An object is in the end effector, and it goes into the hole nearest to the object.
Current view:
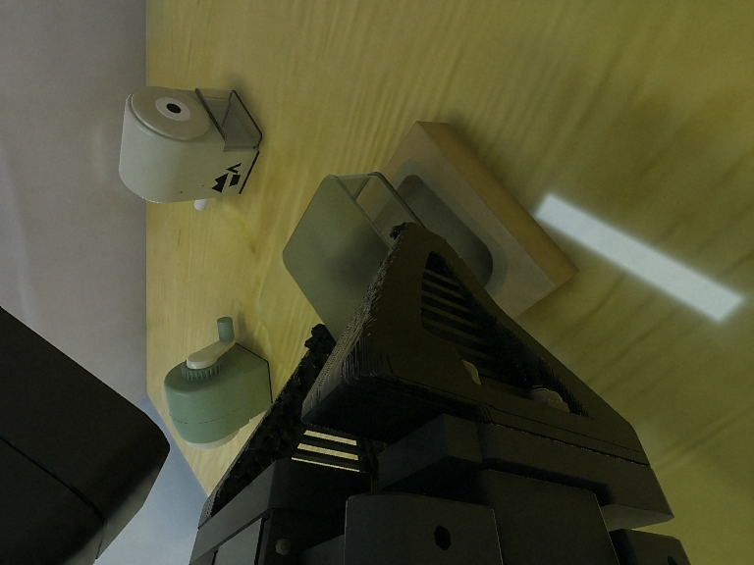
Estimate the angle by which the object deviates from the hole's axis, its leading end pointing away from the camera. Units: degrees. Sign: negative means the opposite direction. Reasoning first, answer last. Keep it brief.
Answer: Leading end at (388, 265)
20 mm back along its center line: (353, 278)
If it were straight, that would be at (352, 277)
The difference has a component of 0.7 px nearer to the camera
At about 1.89 px/mm, that's 0.7 / 1.89 = 0.4 mm
Its back end leans asin(0.4 / 20) = 1° that way, so its leading end points further from the camera
Final answer: +1

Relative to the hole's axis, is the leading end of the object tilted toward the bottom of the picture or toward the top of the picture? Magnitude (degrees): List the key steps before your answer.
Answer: Leading end at (388, 265)
20 mm back along its center line: (353, 278)
If it were straight, that would be at (352, 277)
The difference has a component of 0.8 px toward the bottom of the picture
At about 2.81 px/mm, that's 0.8 / 2.81 = 0.3 mm
Its back end leans asin(0.3 / 20) = 1° that way, so its leading end points toward the top of the picture
Final answer: 1° up

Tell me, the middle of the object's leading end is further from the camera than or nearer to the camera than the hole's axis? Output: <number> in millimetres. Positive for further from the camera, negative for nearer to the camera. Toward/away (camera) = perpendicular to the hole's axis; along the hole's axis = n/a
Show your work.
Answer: Leading end at (388, 265), hole at (421, 255)
Gap along the axis ≈ 32.2 mm
Pushed straight in, it lands at (433, 250)
Its miss has a component of 13.7 px nearer to the camera
Scale that way ≈ 1.78 px/mm
Offset = 13.7 / 1.78 = 7.7 mm
Final answer: -7.7

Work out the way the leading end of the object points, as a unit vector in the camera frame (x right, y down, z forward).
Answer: [0.64, -0.26, 0.72]

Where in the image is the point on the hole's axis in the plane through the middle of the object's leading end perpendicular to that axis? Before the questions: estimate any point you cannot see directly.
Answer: (375, 270)

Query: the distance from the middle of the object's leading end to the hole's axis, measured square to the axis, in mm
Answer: 7.7
